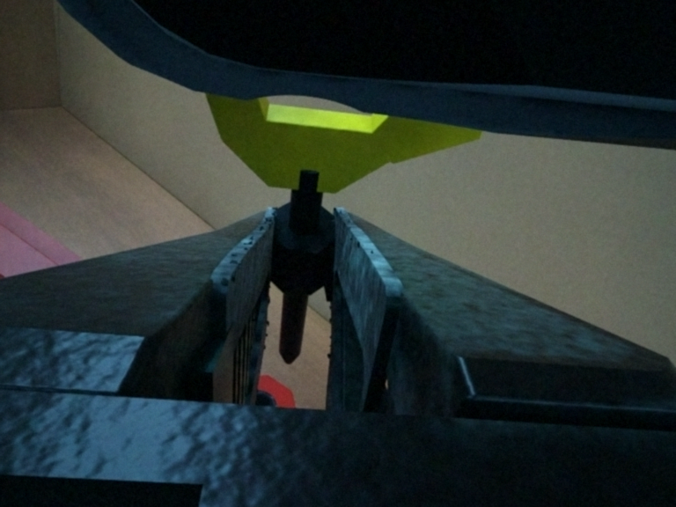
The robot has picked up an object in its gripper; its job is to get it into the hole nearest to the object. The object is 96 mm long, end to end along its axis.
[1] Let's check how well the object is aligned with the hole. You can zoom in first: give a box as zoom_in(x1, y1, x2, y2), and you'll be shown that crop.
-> zoom_in(190, 260, 370, 440)
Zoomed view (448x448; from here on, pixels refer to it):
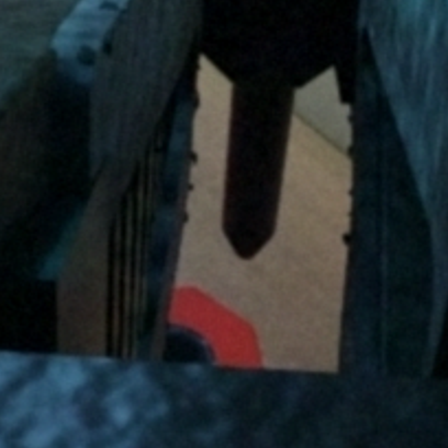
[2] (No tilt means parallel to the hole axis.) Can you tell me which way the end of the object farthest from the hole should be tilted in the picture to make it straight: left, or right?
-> Right
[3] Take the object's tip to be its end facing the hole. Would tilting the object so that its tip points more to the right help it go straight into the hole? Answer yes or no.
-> no
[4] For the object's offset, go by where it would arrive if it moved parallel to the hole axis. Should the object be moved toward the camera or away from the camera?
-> toward the camera
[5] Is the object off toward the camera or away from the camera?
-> away from the camera
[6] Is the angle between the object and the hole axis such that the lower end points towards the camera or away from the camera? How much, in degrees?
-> Away, 13 deg
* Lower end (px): (245, 251)
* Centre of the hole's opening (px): (170, 362)
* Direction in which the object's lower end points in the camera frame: [-0.13, 0.66, 0.74]
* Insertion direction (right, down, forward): [-0.26, 0.78, 0.58]
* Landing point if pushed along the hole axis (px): (218, 342)
